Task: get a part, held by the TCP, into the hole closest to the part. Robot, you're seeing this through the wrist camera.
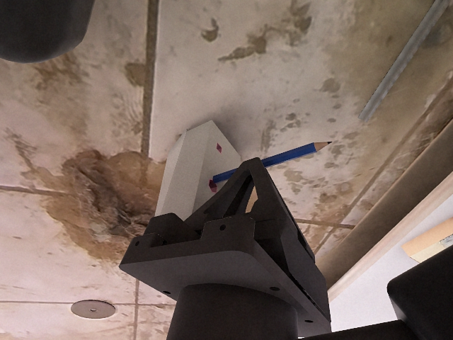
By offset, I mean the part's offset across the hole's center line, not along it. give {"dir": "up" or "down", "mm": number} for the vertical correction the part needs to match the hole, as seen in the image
{"dir": "down", "mm": 4}
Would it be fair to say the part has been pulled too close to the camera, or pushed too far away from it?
pushed
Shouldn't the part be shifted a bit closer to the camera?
Yes
